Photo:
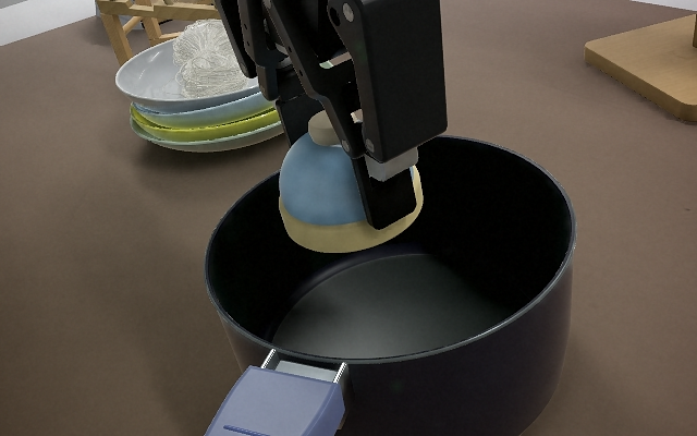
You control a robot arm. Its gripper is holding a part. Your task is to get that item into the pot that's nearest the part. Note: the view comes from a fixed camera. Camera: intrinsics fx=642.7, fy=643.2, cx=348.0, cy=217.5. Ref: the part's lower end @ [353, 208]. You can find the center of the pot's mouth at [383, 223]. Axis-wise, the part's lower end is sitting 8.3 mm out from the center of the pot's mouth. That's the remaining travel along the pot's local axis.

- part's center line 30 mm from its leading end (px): [339, 153]
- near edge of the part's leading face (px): [359, 251]
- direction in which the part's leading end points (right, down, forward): [0.20, 0.80, 0.57]
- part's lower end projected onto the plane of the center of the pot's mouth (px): [356, 223]
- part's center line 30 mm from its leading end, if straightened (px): [342, 152]
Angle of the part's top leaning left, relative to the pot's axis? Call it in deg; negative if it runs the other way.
2.1
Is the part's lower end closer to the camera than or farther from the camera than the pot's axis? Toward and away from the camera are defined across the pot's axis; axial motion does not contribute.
farther
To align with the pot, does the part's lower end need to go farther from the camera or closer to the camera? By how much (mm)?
closer, 4.2 mm
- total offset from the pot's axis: 13.0 mm
